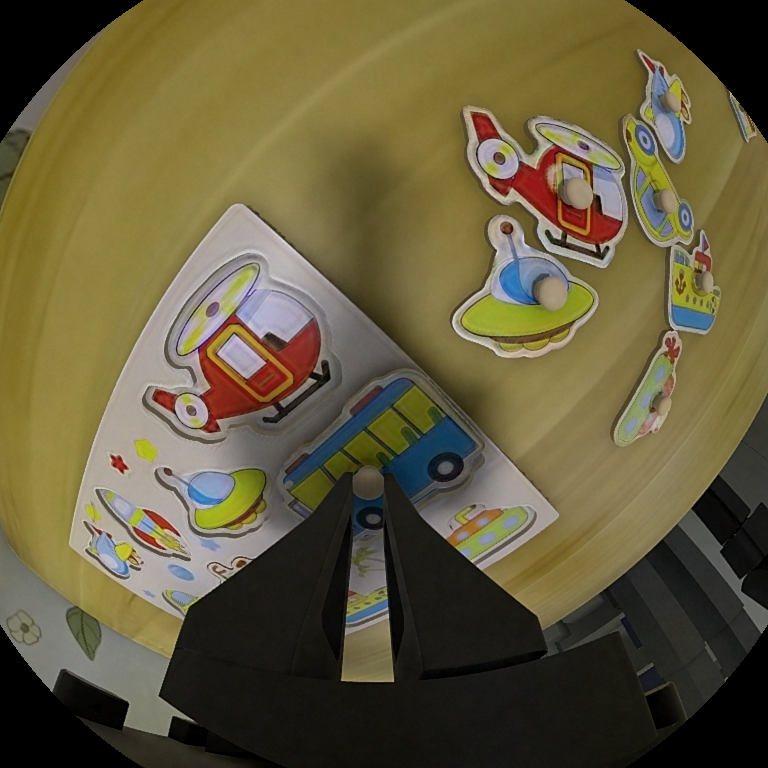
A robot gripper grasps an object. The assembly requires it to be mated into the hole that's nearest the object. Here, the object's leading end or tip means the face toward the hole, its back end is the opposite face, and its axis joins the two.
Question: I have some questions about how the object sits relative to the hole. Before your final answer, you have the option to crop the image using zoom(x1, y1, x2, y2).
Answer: zoom(170, 220, 550, 600)
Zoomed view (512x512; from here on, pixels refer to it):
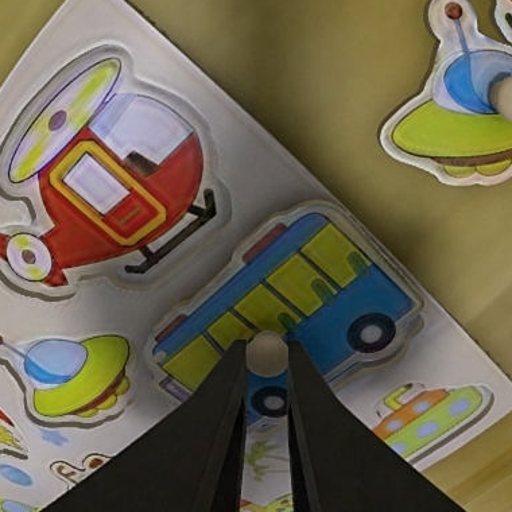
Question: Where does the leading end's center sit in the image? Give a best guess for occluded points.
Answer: (270, 339)
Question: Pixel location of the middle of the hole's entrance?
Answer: (289, 365)
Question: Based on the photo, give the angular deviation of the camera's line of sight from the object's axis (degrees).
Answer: 35.3°
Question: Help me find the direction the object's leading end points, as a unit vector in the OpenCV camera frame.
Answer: [-0.01, -0.33, 0.94]
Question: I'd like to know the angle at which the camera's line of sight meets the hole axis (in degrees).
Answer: 43.3°
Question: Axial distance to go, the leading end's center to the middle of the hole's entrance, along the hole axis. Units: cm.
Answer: 0.4 cm
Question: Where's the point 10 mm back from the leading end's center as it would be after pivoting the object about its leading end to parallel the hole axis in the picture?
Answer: (272, 362)
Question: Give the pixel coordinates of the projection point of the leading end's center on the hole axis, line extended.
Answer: (290, 375)
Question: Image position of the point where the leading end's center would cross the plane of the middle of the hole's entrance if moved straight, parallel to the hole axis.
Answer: (269, 329)
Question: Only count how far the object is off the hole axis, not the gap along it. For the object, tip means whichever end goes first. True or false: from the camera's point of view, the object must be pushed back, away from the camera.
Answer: True
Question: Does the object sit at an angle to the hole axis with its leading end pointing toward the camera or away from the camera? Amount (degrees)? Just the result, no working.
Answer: Away, 4.6°
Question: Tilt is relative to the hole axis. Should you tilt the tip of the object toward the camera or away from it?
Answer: toward
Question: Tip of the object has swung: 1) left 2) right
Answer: 2
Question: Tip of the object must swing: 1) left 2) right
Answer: 1
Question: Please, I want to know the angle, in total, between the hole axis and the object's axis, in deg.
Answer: 6.8°
